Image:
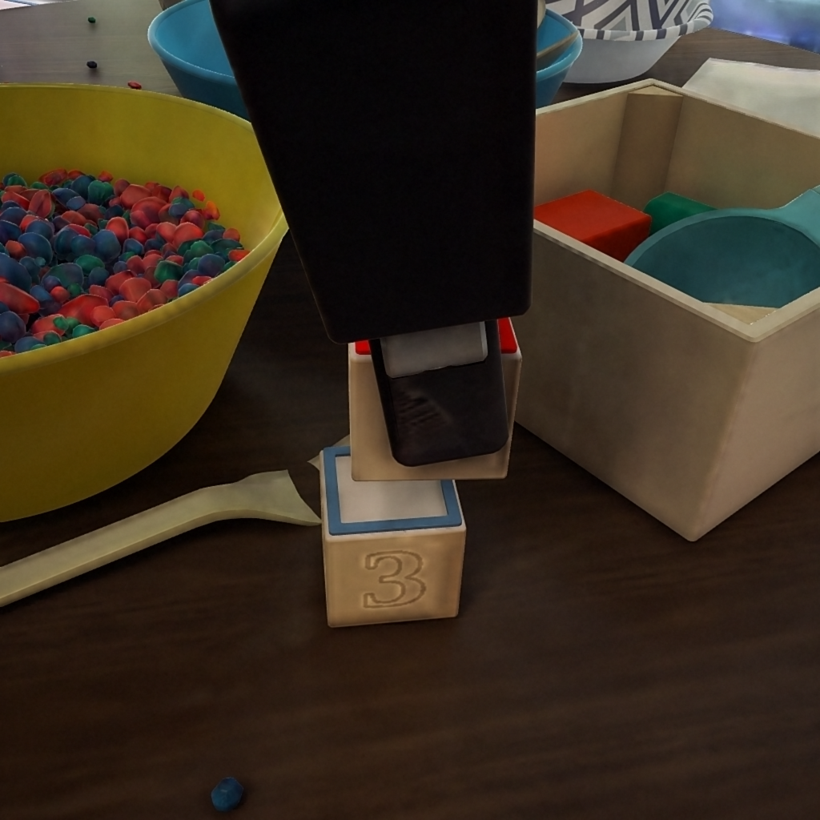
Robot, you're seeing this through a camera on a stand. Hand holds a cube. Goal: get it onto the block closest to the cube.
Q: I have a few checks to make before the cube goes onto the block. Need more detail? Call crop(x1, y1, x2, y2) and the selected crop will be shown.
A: crop(300, 260, 640, 600)
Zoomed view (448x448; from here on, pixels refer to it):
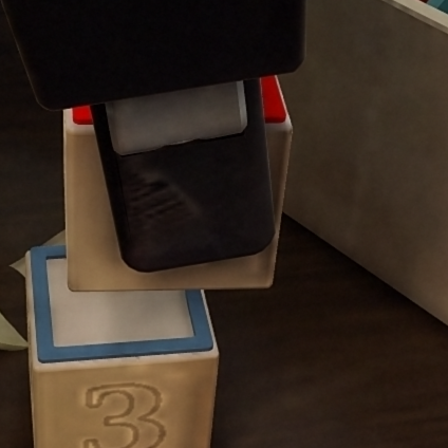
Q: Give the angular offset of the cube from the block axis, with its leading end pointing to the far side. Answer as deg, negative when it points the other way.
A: 0
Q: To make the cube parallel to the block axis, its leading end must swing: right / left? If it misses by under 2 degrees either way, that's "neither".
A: neither
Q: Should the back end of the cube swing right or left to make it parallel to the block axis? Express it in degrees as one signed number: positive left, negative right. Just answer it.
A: 0
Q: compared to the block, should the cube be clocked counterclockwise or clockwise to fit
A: counterclockwise
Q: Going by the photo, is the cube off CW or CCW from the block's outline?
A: It's off 3° CW.
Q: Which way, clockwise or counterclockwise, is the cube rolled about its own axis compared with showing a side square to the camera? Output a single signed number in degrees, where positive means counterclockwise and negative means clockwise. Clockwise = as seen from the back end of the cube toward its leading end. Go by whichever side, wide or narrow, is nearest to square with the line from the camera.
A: 7
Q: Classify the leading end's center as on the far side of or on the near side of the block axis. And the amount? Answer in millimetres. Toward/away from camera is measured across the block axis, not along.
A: 4.5 mm to the near side
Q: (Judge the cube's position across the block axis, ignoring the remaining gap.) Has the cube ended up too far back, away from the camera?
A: No
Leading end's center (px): (162, 228)
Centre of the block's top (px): (117, 294)
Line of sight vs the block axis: 48 degrees
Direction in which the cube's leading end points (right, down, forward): [-0.03, 0.80, 0.60]
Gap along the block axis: 18.0 mm
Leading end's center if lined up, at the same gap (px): (119, 209)
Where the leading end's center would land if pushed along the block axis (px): (158, 313)
